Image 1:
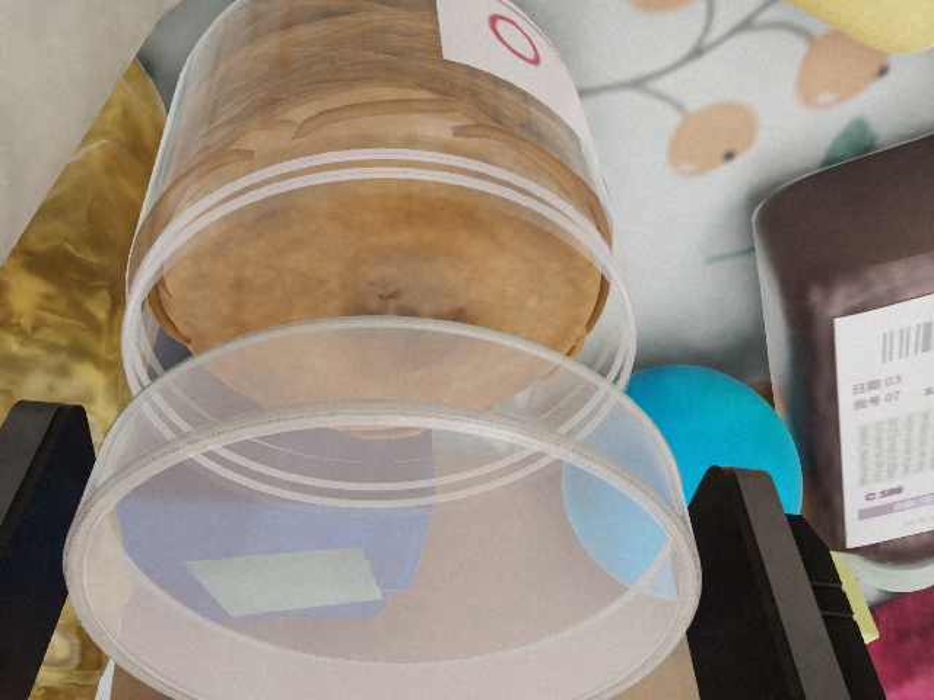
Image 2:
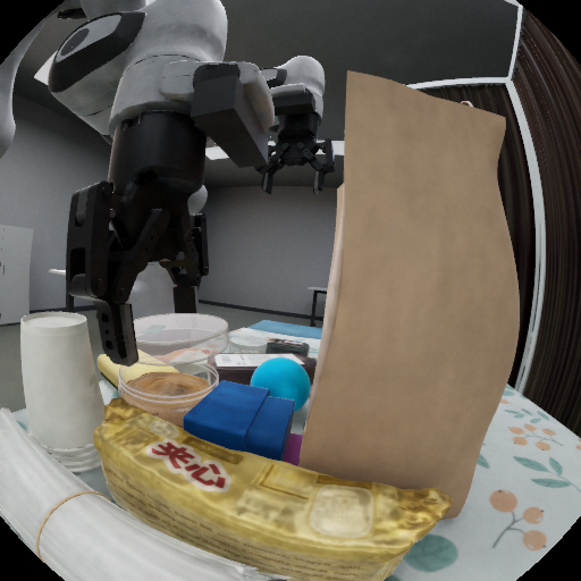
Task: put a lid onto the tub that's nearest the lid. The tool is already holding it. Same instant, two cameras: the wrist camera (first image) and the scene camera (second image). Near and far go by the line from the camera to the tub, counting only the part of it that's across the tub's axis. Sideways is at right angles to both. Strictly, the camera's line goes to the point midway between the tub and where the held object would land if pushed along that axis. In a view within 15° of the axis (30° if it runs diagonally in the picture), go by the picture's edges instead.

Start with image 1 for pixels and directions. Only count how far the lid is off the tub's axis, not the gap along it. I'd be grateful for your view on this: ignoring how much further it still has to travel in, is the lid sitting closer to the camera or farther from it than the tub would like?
farther
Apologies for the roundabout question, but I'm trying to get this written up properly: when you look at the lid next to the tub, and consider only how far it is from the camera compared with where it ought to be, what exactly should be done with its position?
Move it closer to the camera
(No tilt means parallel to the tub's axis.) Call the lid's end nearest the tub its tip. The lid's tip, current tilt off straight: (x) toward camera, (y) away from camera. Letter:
y
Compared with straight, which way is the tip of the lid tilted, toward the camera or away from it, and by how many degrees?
Away from the camera, 5.1°
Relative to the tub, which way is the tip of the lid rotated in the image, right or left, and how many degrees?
Right, 4.2 degrees
